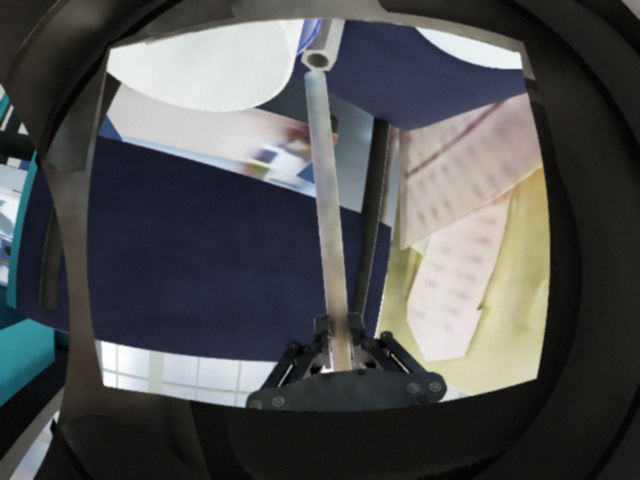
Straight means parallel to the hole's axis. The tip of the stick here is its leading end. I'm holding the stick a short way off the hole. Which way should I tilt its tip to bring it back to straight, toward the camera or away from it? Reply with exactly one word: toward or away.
away
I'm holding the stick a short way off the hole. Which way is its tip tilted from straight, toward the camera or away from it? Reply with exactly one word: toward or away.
toward
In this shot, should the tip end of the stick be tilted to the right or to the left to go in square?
It should be tilted to the right.
